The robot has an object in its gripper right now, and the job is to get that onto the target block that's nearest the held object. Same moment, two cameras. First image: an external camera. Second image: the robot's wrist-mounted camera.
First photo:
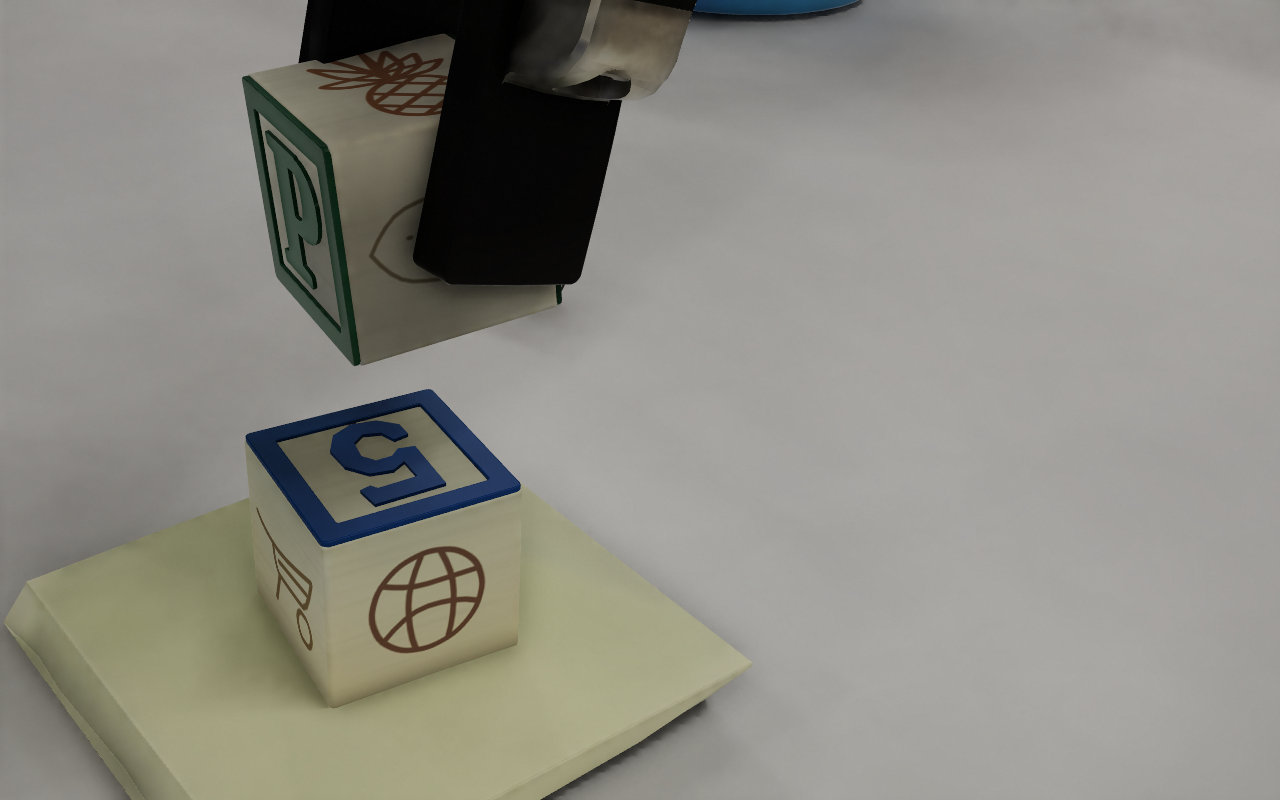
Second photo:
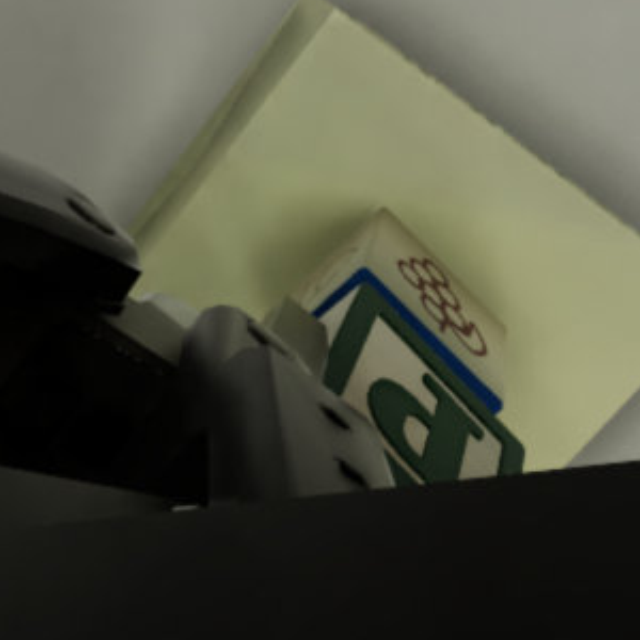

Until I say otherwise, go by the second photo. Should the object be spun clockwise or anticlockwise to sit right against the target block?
anticlockwise
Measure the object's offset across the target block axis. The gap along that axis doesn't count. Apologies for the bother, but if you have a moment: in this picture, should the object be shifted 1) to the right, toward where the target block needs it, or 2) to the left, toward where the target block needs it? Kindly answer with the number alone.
2
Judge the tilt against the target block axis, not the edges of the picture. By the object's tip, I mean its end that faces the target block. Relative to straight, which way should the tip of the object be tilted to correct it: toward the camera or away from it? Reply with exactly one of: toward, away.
away
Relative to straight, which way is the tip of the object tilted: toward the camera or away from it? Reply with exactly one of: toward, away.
toward
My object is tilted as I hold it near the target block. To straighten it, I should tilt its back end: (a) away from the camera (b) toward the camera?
b
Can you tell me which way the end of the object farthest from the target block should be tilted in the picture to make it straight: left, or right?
Right
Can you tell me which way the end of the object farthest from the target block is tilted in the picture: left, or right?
Left
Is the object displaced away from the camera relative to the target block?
No
